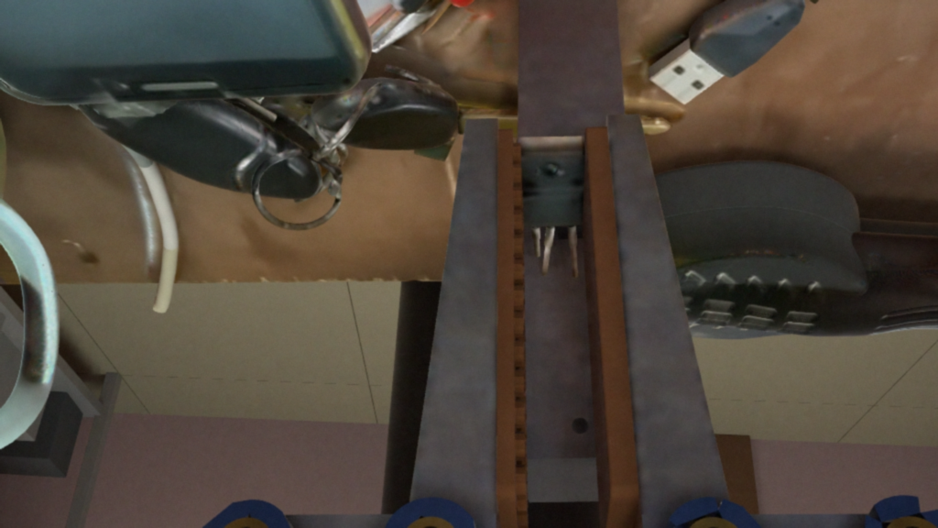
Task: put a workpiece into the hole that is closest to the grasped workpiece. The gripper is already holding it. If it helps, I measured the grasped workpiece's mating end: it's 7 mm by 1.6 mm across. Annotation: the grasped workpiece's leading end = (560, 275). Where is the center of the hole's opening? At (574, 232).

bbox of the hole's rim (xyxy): [552, 225, 597, 239]
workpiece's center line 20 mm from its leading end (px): (550, 199)
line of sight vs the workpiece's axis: 35°
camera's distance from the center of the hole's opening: 16.2 cm
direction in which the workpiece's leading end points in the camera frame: [0.15, 0.58, 0.80]
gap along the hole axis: 1.8 mm
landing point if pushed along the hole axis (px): (561, 281)
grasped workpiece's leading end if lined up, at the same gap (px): (574, 227)

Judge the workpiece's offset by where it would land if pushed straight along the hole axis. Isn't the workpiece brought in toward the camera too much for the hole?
Yes

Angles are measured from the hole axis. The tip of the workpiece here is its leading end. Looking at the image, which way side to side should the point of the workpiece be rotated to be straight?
Right

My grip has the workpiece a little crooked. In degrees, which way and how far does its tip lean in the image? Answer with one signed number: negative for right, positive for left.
2°

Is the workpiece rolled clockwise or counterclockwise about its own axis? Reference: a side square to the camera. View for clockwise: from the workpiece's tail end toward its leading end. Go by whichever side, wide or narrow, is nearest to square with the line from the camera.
clockwise

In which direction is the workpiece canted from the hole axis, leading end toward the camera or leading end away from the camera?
toward

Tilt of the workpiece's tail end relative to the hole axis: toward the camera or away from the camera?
away

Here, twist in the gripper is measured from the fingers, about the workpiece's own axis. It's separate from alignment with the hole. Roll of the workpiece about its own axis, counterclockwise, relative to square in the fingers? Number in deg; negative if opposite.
-3

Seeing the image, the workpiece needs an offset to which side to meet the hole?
The right
